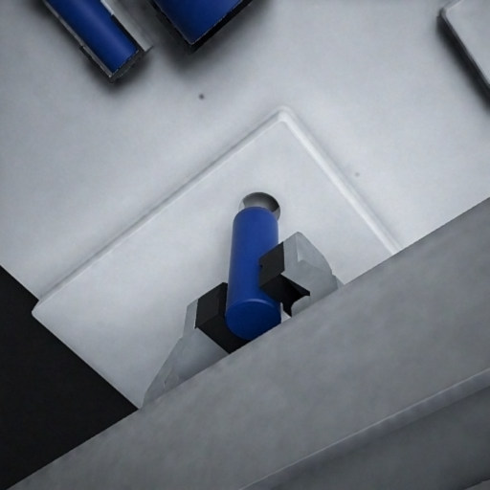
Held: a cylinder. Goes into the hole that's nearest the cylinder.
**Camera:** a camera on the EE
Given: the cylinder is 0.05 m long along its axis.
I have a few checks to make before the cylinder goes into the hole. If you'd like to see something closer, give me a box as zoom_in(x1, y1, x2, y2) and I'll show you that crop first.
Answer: zoom_in(150, 110, 380, 340)
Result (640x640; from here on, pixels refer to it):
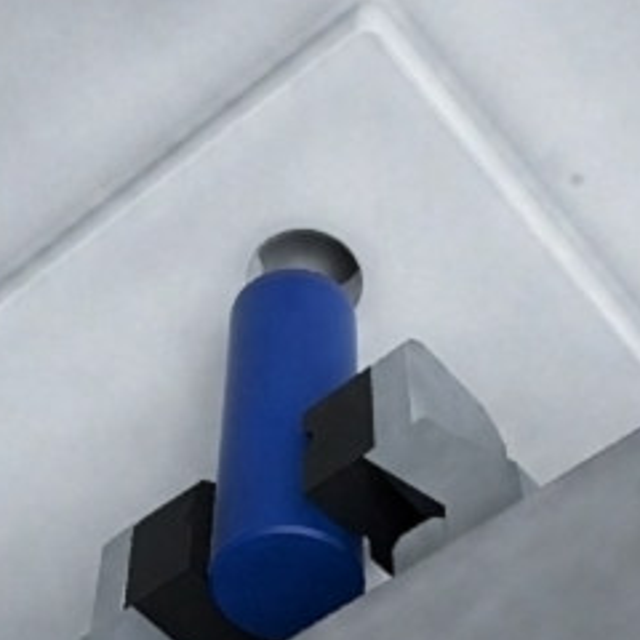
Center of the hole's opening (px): (303, 283)
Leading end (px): (293, 320)
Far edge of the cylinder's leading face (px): (283, 371)
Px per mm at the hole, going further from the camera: 6.2
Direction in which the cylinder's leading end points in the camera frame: [0.03, -0.59, 0.81]
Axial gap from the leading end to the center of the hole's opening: 27.4 mm
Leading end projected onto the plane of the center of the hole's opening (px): (308, 233)
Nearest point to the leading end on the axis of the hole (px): (288, 373)
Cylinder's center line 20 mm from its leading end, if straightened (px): (279, 397)
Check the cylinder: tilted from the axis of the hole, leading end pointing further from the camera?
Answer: No
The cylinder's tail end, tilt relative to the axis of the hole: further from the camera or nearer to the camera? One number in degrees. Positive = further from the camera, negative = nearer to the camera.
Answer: 6
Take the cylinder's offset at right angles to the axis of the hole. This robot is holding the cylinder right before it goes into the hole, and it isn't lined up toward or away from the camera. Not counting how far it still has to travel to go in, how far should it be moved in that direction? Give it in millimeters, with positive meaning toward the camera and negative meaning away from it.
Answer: -7.9 mm
